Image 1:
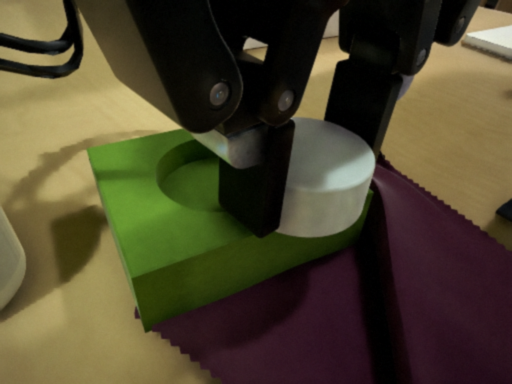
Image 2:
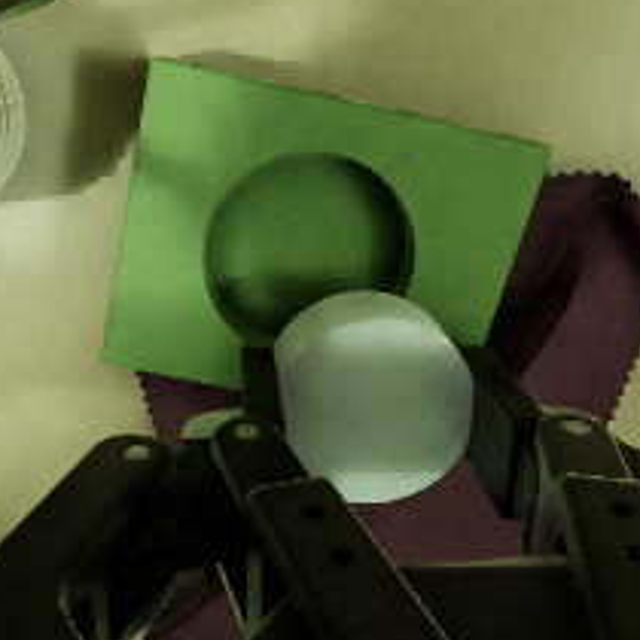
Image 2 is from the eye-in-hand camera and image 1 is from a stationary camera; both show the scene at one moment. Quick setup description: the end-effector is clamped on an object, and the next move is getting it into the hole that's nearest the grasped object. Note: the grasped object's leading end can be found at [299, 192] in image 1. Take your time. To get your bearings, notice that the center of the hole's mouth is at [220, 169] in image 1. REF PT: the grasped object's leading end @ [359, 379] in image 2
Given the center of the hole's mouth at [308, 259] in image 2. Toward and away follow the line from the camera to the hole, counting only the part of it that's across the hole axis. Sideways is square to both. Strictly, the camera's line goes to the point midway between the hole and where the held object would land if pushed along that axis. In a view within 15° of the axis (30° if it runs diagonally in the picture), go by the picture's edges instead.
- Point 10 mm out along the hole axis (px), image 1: [220, 146]
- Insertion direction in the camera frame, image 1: [-0.05, 0.77, 0.63]
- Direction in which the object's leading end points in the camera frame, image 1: [-0.06, 0.78, 0.62]
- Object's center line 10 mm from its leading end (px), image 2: [366, 398]
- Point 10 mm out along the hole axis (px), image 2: [312, 272]
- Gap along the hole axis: 0.0012 m
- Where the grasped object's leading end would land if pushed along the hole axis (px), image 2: [358, 377]
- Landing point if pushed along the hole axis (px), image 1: [298, 195]
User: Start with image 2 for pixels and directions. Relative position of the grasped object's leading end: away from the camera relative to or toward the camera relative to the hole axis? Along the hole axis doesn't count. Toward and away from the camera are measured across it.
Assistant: Away
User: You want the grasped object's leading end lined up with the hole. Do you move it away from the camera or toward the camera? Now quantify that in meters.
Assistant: 0.0317 m toward
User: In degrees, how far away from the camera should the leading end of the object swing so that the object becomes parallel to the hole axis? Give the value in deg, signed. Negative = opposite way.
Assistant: 0
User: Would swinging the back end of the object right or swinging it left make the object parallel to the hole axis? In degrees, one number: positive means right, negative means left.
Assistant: -1
